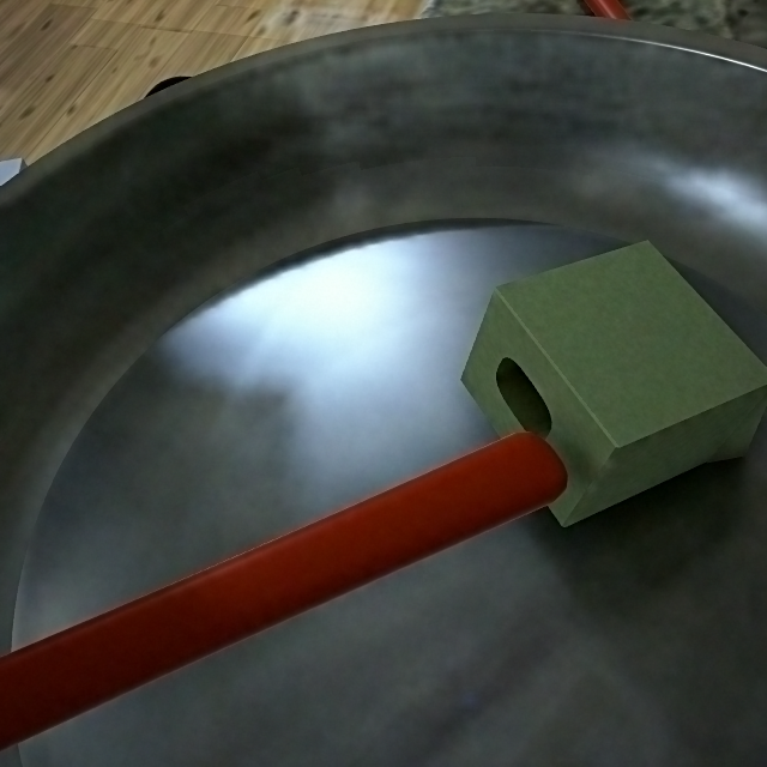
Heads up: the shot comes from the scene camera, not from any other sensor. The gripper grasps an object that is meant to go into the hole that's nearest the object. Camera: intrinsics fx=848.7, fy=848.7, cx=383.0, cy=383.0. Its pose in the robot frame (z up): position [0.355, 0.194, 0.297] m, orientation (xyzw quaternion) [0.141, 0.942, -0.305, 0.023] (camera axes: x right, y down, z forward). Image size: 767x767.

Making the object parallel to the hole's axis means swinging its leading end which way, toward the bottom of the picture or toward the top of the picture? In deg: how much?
down, 1°

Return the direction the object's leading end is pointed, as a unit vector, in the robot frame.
[-0.93, -0.26, -0.28]

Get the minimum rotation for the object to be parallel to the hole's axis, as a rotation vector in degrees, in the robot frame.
[0, 1, -1]

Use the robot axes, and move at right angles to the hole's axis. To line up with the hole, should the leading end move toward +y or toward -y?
-y

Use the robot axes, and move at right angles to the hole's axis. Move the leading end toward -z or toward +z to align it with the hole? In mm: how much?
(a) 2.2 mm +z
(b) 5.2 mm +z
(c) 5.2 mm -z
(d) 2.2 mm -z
d

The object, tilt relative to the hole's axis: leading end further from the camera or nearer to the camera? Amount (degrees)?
further, 1°

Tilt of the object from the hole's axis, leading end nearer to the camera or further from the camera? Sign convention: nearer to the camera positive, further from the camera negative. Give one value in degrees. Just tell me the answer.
-1

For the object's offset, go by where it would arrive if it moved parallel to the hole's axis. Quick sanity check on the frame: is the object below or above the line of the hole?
Below

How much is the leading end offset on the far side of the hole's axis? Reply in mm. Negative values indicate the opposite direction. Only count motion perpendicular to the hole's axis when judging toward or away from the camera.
-10.9

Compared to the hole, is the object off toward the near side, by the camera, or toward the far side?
Toward the near side, 10.9 mm.

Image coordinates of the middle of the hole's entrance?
[522, 399]

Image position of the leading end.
[554, 458]

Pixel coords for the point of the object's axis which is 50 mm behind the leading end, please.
[349, 549]

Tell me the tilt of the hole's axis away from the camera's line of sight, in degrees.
58°

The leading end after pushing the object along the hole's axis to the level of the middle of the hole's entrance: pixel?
[573, 450]

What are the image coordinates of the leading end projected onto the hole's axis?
[504, 406]
